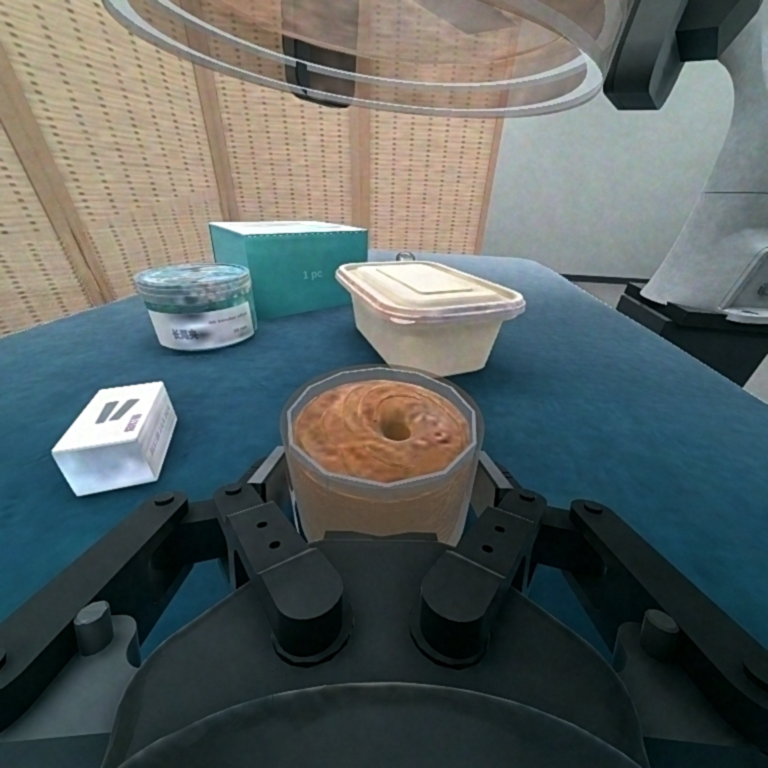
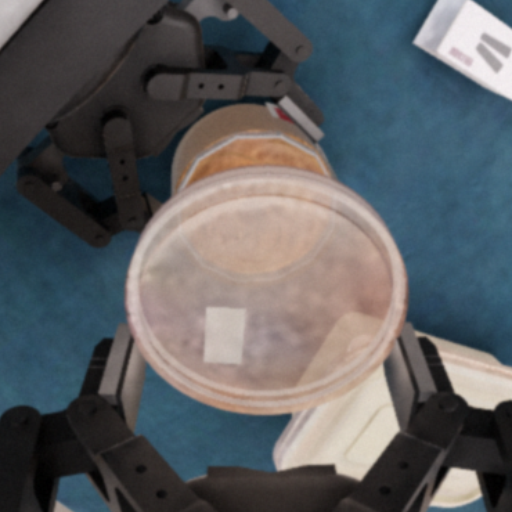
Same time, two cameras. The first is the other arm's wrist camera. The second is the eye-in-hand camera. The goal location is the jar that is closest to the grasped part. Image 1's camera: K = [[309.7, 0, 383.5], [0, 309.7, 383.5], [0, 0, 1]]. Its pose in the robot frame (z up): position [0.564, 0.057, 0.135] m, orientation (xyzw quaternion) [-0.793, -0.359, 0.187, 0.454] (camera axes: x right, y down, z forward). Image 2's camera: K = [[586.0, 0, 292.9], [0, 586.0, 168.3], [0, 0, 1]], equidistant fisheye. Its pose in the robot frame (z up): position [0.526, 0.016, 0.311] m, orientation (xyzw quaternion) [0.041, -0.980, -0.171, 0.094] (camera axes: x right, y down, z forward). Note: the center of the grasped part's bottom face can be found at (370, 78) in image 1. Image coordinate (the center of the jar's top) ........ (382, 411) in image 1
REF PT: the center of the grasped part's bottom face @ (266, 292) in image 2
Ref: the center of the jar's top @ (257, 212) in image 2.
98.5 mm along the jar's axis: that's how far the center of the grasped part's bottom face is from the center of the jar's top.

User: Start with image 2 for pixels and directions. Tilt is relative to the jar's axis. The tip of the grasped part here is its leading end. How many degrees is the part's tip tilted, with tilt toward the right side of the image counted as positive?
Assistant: 6°
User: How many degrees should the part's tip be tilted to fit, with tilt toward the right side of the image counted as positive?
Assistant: -6°
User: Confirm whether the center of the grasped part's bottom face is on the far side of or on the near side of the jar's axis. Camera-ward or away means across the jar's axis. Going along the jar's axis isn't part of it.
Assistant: near side
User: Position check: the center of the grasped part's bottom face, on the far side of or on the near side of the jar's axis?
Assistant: near side
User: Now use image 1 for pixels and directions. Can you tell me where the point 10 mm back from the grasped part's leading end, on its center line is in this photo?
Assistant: (375, 5)
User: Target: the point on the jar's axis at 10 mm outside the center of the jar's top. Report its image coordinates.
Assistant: (383, 391)
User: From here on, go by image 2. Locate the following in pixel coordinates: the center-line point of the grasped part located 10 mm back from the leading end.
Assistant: (267, 310)
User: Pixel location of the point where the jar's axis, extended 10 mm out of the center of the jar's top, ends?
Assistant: (260, 221)
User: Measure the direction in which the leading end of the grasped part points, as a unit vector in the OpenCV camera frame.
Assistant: [-0.06, -0.35, 0.93]
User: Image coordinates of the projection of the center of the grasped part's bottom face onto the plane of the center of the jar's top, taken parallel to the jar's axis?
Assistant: (239, 180)
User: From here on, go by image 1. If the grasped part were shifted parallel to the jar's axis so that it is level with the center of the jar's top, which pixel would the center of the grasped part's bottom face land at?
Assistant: (368, 440)
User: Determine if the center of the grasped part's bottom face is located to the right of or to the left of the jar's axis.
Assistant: left
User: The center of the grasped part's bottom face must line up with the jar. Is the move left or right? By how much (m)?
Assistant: right, 0.0052 m
